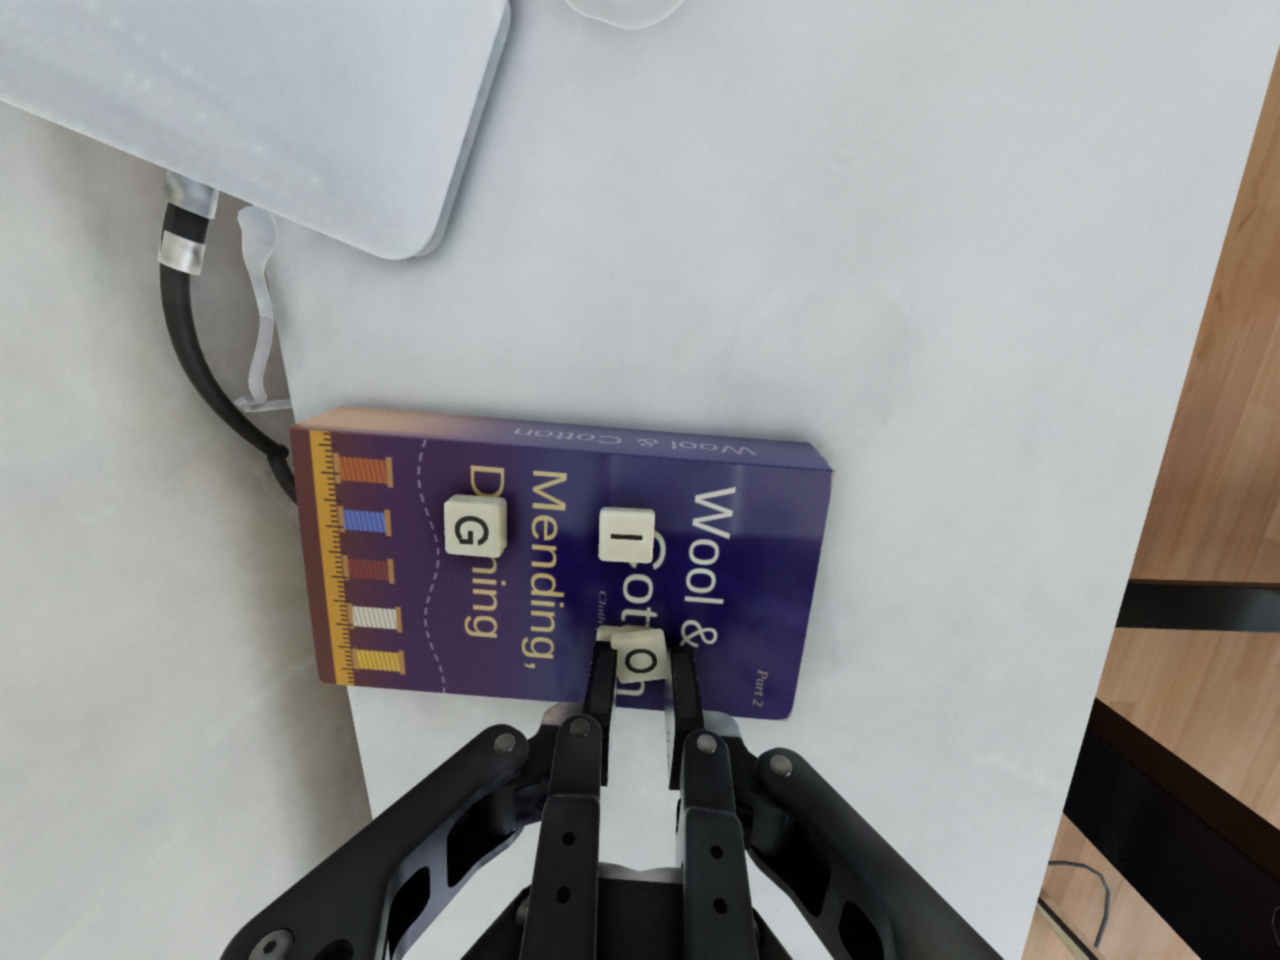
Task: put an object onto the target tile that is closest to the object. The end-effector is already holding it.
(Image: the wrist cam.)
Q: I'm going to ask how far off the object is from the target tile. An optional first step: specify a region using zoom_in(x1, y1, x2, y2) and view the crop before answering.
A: zoom_in(570, 580, 710, 720)
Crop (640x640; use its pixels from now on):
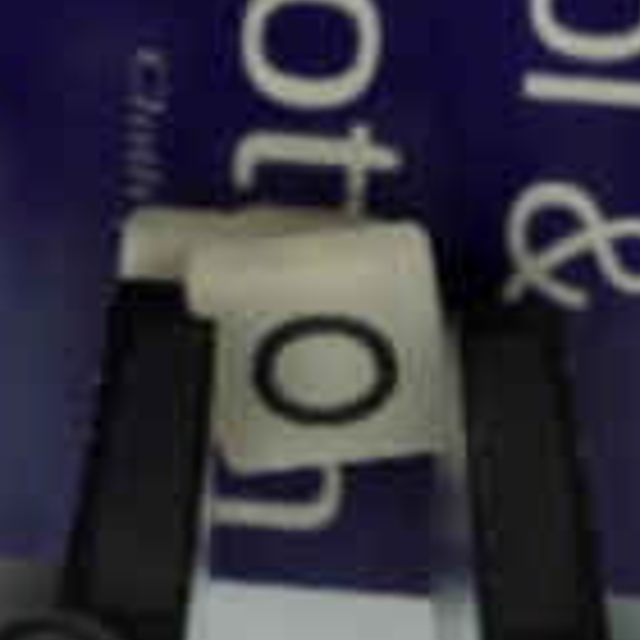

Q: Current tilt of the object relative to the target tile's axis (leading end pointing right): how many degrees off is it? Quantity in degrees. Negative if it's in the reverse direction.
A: 0

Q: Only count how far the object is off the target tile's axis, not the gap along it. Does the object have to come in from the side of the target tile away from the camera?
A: No

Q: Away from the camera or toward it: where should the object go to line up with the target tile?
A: Away from it
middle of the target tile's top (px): [232, 346]
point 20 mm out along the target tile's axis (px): [214, 521]

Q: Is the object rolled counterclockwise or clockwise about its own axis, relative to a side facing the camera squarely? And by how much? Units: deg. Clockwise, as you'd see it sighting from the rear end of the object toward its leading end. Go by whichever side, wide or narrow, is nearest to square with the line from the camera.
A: counterclockwise, 11°

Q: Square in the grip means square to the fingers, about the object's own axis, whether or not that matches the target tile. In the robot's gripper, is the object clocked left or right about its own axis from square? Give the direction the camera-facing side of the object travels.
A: left

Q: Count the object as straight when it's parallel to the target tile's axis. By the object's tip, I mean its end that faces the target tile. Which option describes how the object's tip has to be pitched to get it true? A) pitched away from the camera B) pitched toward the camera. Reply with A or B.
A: A

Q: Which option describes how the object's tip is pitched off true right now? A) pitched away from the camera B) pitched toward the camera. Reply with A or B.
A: B
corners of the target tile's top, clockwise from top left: [120, 232], [359, 251], [341, 457], [109, 439]
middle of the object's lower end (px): [324, 332]

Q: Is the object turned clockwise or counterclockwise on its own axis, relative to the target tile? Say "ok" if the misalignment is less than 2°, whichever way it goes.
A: counterclockwise
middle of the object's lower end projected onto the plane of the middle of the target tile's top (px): [324, 317]
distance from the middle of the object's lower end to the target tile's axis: 8 mm
